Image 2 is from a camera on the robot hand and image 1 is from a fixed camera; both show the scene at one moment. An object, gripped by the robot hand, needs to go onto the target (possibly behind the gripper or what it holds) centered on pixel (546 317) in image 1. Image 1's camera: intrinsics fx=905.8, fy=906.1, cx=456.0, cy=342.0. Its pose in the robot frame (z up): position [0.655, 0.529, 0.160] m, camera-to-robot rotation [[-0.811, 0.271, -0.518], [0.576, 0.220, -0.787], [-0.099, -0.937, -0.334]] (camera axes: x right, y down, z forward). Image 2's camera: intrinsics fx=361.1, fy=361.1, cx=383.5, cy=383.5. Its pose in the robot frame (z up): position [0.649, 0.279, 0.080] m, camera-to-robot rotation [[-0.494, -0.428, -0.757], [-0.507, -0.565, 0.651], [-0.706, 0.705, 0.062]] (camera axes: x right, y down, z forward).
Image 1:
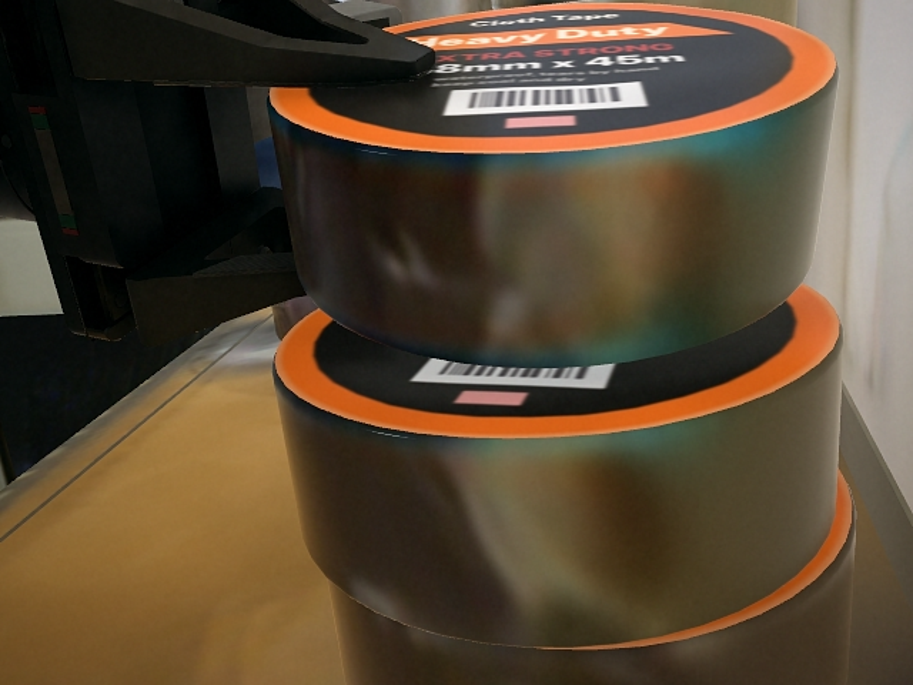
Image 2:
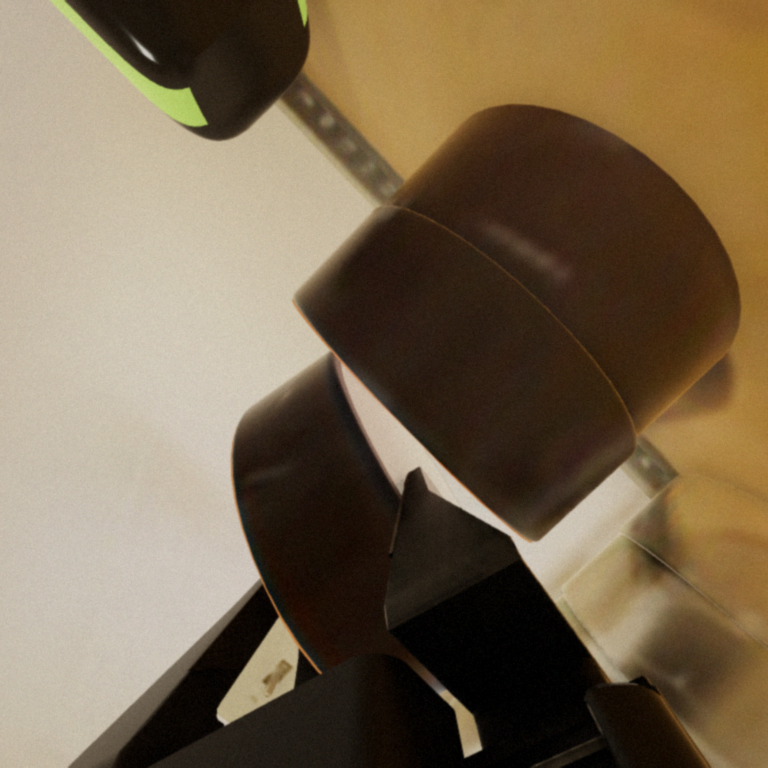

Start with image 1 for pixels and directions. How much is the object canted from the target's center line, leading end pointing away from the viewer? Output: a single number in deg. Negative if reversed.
11
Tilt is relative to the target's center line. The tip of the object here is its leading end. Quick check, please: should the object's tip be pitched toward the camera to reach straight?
Yes
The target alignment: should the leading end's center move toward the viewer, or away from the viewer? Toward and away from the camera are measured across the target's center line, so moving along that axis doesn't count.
toward
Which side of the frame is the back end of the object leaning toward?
Right
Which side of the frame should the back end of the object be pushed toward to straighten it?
Left
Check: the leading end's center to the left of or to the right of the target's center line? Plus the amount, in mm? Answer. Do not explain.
right, 1.4 mm
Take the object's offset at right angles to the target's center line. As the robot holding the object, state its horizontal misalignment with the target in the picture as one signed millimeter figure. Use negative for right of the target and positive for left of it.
-1.4 mm
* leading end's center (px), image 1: (546, 234)
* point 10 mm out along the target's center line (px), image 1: (543, 277)
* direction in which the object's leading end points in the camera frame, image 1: [0.08, 0.86, 0.51]
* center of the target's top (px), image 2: (409, 411)
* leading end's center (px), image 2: (423, 474)
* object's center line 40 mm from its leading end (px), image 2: (348, 522)
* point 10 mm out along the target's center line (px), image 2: (393, 427)
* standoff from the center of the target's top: 14.9 mm
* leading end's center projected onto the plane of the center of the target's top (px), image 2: (448, 450)
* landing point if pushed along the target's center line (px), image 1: (550, 288)
